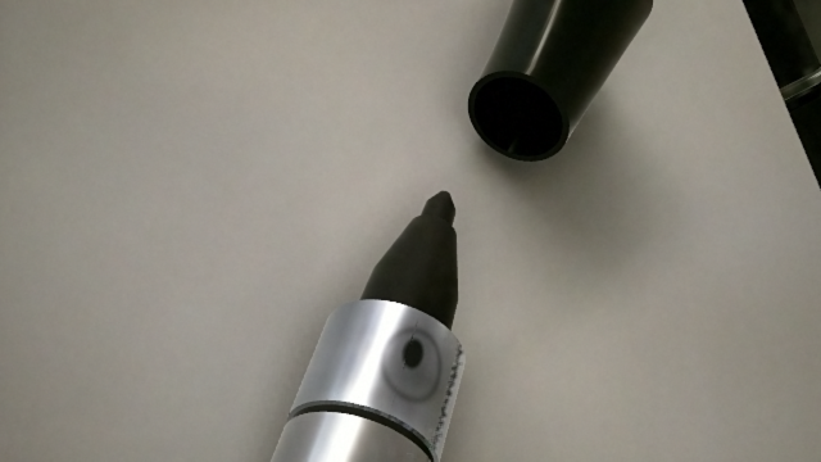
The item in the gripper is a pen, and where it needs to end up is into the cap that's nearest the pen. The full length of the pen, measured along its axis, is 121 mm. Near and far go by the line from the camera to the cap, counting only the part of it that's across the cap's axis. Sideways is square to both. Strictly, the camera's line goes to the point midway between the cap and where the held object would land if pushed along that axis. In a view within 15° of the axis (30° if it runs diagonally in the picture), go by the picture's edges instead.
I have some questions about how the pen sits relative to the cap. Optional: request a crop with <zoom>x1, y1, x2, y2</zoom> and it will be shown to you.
<zoom>240, 0, 670, 430</zoom>
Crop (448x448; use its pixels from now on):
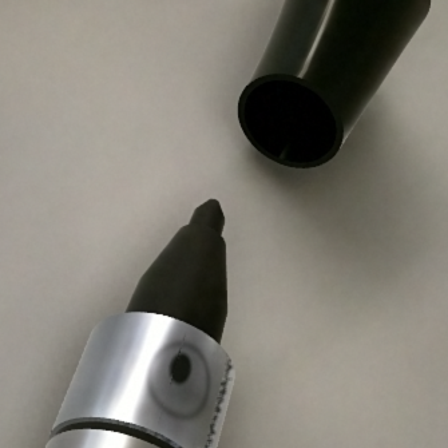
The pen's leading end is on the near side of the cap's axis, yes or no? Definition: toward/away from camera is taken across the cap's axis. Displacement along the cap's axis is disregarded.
Yes
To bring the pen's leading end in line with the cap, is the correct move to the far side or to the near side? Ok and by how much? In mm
3 mm to the far side
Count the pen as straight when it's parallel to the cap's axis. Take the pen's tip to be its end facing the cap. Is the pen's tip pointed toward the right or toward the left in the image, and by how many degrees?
Toward the left, 11°
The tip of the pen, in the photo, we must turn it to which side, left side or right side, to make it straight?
right
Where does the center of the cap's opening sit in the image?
(289, 122)
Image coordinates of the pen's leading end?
(214, 201)
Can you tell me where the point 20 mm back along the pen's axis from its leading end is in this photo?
(170, 332)
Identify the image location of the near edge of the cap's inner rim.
(311, 89)
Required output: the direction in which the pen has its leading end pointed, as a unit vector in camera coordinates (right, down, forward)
[0.25, -0.71, 0.65]
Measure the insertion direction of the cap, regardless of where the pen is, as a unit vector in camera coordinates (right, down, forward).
[0.43, -0.65, 0.63]
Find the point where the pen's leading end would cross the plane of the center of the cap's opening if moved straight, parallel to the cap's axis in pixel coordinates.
(282, 97)
